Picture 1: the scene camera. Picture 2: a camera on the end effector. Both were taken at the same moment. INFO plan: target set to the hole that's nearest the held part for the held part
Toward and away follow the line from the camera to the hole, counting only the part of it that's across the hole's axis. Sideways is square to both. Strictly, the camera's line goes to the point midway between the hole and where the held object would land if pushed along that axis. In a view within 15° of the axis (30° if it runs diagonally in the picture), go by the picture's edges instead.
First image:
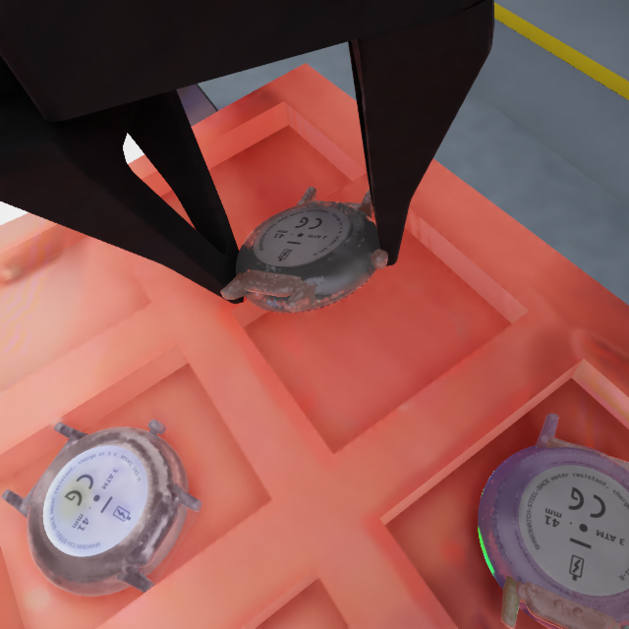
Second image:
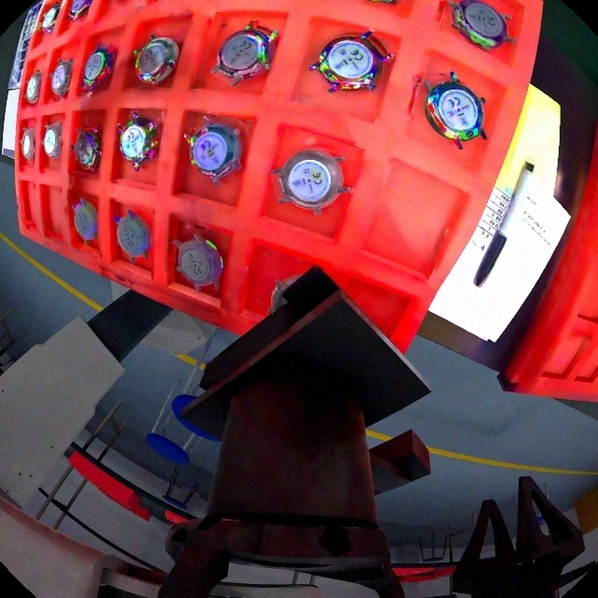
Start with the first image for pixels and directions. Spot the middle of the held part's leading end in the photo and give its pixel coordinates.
[311, 265]
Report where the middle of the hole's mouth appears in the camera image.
[373, 311]
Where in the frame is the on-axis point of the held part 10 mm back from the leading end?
[301, 237]
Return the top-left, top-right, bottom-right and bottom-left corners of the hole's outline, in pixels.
[227, 311], [402, 201], [531, 311], [333, 455]
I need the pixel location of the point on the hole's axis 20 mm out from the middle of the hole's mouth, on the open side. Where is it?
[370, 270]
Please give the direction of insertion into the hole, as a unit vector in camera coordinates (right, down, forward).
[0.12, 0.53, 0.84]
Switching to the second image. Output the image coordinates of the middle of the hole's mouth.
[278, 293]
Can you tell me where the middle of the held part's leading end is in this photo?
[300, 299]
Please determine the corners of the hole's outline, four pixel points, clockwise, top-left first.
[253, 242], [325, 266], [300, 337], [239, 315]
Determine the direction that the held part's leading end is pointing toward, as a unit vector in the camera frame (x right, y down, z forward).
[-0.07, -0.57, 0.82]
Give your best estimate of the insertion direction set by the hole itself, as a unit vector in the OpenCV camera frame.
[0.20, -0.48, 0.86]
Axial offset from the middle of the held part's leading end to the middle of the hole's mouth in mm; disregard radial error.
10.3 mm
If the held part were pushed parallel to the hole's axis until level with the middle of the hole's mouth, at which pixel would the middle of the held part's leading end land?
[303, 292]
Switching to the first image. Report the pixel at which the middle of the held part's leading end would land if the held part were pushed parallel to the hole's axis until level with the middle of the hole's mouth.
[315, 285]
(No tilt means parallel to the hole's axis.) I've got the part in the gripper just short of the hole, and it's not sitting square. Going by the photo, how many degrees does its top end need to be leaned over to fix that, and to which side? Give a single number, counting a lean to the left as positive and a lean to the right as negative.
-7°
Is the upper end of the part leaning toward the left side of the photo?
Yes
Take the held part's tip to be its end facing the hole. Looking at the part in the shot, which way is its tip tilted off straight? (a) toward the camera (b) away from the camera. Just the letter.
a
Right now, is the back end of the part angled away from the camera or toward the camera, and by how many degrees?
Away from the camera, 15 degrees
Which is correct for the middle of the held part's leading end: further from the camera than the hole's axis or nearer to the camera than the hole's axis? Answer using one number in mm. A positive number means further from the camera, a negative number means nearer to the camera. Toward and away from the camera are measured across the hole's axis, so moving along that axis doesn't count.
+12.0
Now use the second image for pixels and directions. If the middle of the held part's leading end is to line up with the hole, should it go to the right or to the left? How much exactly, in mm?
Left, 17.0 mm
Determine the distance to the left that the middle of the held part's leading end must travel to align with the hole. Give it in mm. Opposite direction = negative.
+17.0
